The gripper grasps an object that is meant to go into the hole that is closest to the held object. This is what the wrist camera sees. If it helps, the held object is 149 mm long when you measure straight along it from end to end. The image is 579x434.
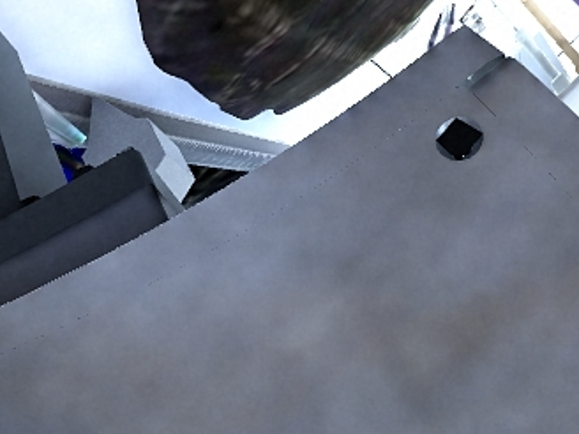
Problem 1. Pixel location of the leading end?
x=77, y=143
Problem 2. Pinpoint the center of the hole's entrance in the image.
x=122, y=155
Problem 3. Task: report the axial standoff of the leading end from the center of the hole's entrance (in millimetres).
24.3 mm
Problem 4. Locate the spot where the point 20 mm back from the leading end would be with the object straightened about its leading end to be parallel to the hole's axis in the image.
x=52, y=126
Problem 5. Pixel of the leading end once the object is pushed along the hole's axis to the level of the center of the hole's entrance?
x=103, y=160
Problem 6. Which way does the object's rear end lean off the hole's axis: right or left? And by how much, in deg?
right, 2°
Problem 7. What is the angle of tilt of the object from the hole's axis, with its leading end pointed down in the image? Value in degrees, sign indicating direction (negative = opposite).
-2
